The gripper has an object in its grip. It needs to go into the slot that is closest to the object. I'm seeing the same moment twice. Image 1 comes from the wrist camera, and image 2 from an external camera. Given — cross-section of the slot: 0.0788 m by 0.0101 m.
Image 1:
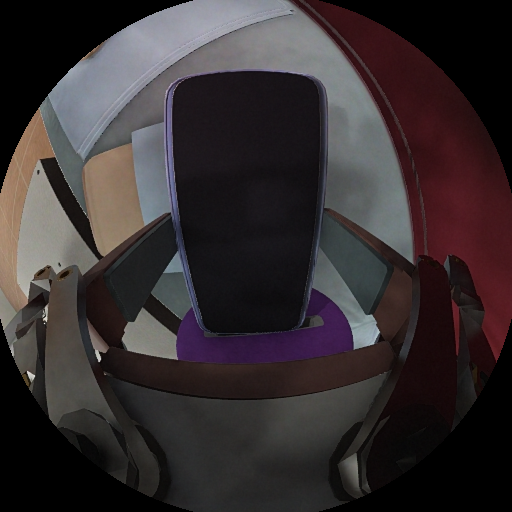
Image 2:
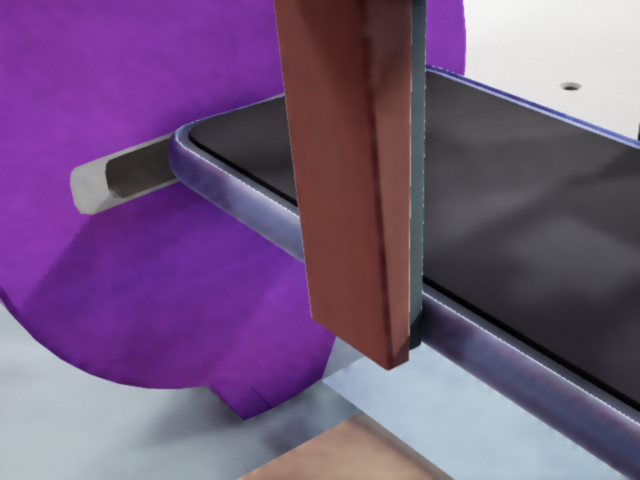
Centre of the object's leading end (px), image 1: (251, 330)
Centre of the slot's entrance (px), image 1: (265, 327)
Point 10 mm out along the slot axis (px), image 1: (265, 319)
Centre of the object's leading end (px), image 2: (293, 107)
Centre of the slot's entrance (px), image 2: (256, 127)
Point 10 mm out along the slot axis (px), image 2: (280, 140)
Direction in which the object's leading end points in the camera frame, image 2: [-0.60, -0.37, 0.71]
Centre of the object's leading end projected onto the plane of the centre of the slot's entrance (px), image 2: (292, 106)
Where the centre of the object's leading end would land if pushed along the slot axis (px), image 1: (251, 330)
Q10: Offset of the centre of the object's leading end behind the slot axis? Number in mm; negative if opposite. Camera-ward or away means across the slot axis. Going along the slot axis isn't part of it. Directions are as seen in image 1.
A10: -2.9
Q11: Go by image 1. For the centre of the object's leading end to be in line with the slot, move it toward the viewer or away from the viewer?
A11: Away
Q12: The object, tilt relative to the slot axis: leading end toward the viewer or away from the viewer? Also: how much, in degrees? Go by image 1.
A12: Away, 0.5°
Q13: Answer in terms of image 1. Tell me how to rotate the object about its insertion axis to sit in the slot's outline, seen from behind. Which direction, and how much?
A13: Counterclockwise, 3.2 degrees
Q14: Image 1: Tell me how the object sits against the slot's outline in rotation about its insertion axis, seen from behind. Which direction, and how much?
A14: Clockwise, 3.2 degrees
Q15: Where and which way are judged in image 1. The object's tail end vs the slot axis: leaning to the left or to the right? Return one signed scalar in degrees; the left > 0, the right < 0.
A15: -0.8
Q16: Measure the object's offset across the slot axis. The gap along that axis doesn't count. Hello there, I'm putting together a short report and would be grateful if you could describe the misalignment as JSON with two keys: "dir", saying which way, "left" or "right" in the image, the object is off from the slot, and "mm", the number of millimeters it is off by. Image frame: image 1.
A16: {"dir": "left", "mm": 10.5}
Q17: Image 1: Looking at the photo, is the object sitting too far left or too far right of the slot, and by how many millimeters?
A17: Too far left, 10.5 mm
